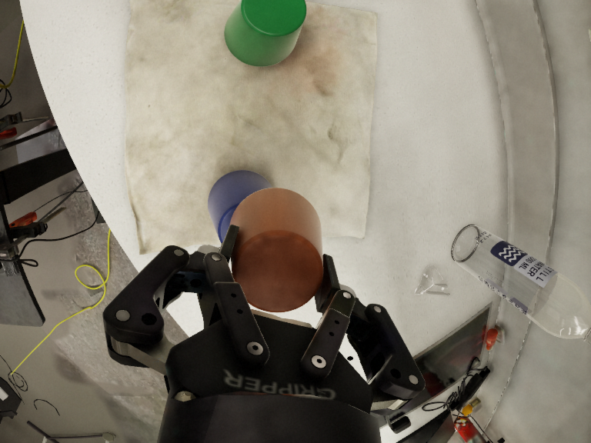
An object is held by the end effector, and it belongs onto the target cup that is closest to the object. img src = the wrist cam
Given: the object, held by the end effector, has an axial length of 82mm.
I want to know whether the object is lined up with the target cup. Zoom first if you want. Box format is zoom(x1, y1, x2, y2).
zoom(150, 130, 350, 330)
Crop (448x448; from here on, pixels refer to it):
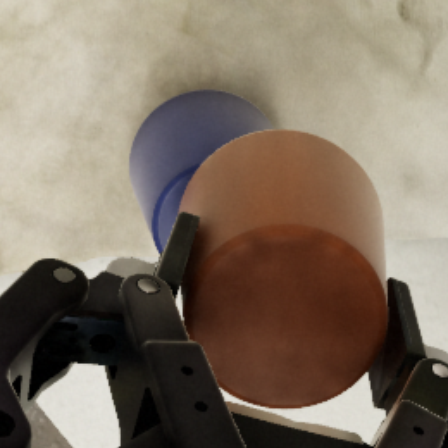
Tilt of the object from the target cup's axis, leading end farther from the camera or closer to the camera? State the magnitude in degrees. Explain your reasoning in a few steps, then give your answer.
If it were straight, the object would be seen about 26° from end-on
It's seen about 17° from end-on
Its rear end leans 26 - 17 = 9° closer to the camera, so its leading end points farther from the camera
Answer: 9 deg farther
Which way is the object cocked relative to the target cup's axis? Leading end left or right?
Right
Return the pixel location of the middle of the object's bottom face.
(280, 231)
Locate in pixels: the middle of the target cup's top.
(221, 227)
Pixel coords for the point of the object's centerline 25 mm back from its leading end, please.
(281, 252)
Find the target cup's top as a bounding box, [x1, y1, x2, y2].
[154, 162, 287, 287]
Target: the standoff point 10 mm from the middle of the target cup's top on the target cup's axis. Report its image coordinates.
(223, 238)
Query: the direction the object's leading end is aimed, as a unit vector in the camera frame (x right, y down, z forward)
[-0.09, -0.26, 0.96]
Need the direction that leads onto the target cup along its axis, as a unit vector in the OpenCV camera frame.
[-0.25, -0.35, 0.90]
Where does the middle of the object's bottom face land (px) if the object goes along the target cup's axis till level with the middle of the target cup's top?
(276, 222)
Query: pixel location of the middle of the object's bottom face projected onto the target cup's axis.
(223, 236)
